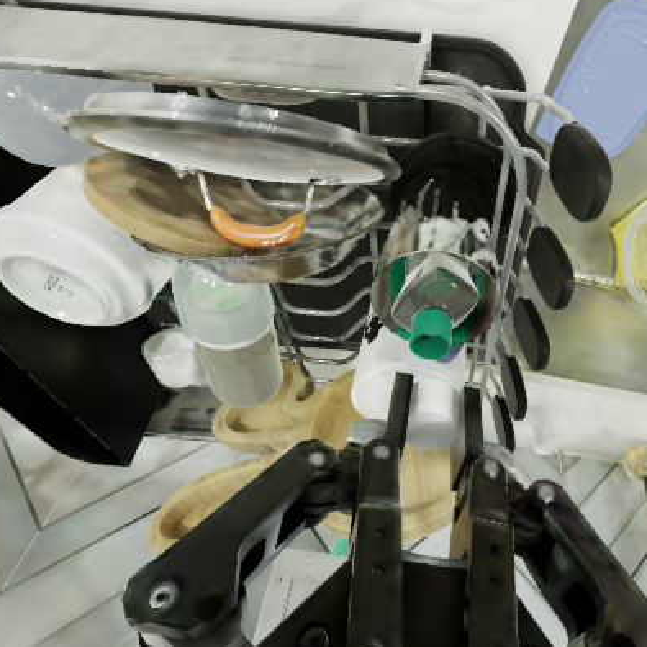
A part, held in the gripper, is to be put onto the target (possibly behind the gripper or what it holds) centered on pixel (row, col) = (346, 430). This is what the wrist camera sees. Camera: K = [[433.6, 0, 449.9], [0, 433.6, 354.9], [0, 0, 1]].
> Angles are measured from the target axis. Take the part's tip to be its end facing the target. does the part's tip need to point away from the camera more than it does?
no

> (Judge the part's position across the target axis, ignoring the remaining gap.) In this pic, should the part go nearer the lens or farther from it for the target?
Farther

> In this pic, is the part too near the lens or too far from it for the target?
Too near

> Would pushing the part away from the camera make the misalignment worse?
No

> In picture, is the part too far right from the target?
Yes
